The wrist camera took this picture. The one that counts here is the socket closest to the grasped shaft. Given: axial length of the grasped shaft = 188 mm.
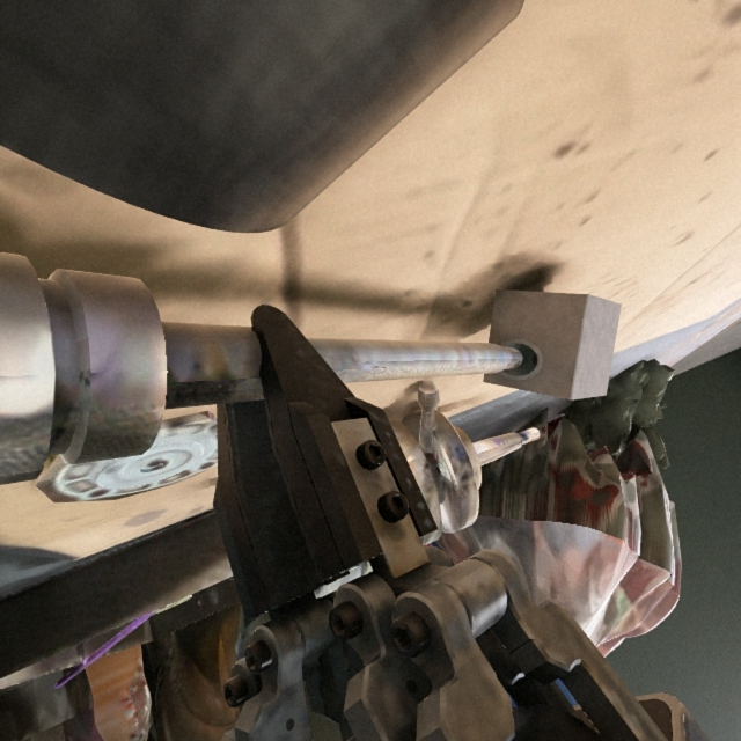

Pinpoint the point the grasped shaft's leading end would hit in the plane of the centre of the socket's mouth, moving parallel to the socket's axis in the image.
(512,357)
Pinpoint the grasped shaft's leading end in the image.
(508,357)
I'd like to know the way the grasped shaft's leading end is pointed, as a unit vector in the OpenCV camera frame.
[0.68, -0.03, 0.74]
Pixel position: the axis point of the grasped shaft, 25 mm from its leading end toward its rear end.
(478,358)
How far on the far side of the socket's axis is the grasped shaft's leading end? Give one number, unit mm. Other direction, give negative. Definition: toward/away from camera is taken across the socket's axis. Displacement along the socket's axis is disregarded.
2
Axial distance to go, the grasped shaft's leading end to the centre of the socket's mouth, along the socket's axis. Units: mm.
4 mm
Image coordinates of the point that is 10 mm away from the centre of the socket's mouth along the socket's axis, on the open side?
(505,359)
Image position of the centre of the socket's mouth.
(516,359)
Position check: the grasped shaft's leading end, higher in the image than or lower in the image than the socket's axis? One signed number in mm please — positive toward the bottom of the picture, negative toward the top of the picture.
-1
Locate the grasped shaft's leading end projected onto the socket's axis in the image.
(512,359)
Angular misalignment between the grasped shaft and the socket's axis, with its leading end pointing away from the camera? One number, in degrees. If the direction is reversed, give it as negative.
1
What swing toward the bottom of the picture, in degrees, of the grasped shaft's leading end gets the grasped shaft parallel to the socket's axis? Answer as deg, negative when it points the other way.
1
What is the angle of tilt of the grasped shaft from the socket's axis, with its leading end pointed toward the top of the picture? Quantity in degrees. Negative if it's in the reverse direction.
1
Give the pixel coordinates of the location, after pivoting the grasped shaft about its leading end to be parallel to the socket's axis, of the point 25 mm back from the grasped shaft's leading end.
(477,357)
